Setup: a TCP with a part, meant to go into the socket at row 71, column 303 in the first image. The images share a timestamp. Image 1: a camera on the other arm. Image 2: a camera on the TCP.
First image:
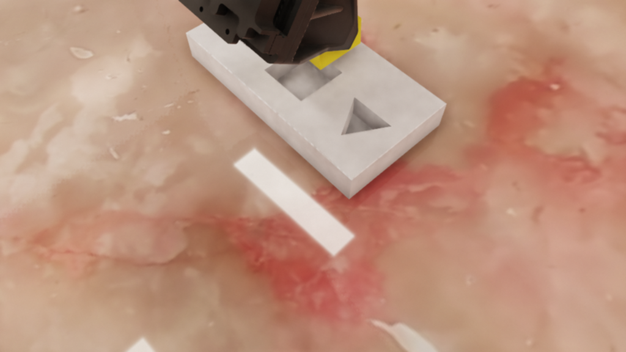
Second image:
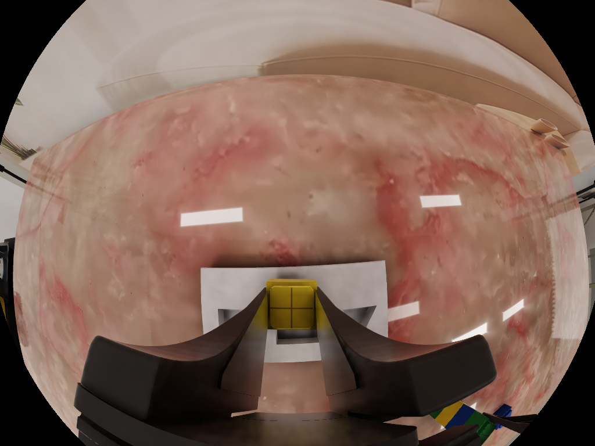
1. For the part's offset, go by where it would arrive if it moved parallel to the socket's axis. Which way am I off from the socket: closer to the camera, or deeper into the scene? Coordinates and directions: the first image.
Deeper into the scene.
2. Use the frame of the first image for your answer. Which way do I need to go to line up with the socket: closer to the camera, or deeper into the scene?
Closer to the camera.
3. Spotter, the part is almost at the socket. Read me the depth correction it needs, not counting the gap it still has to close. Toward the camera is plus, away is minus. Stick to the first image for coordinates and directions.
+15.5 mm
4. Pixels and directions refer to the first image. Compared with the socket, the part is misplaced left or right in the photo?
Right
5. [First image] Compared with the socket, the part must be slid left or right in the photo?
Left
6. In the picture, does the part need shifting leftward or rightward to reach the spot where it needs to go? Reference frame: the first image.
It needs shifting leftward.
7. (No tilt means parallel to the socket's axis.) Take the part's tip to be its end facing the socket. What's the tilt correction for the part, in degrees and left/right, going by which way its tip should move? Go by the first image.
4° left
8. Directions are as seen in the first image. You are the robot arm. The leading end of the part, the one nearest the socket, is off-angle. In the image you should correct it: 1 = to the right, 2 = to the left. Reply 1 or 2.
2
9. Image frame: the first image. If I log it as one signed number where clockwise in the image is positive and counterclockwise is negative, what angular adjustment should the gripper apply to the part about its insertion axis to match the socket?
-3°
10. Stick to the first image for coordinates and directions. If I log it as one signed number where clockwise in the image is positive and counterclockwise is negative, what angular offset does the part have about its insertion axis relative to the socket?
3°
